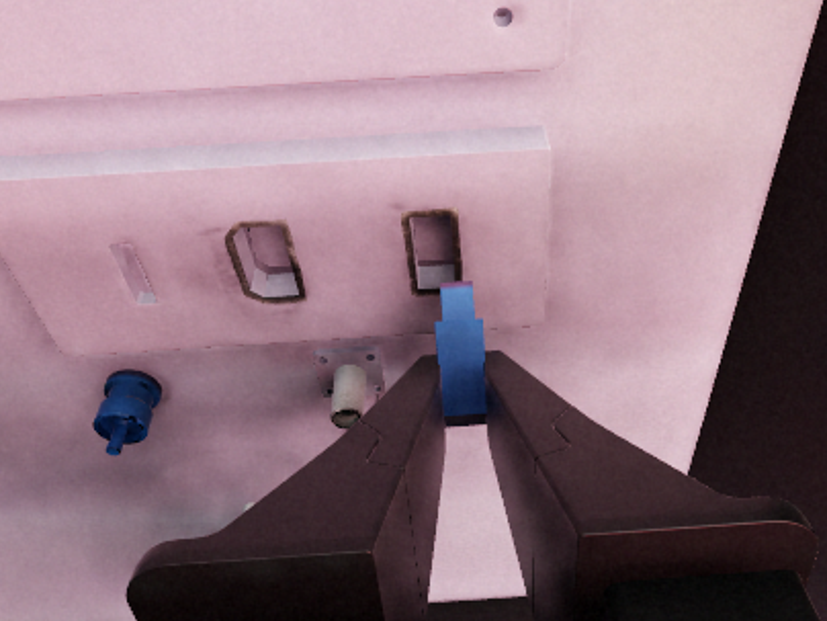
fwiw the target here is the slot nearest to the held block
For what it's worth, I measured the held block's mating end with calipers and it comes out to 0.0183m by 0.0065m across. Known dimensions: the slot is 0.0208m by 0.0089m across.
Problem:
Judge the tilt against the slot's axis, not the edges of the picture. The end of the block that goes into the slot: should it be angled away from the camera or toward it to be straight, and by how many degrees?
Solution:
Away from the camera, 25°
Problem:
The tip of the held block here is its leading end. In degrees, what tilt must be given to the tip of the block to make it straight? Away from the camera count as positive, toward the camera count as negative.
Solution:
+25°
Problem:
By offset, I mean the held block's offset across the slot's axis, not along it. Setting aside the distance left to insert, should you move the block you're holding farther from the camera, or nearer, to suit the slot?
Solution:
Nearer
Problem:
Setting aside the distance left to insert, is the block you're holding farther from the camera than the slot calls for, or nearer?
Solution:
Farther
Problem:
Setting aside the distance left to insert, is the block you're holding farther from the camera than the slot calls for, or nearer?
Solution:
Farther
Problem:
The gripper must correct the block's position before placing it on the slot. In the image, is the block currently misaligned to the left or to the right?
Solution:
To the right
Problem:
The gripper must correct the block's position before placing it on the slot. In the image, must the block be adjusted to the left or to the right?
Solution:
To the left
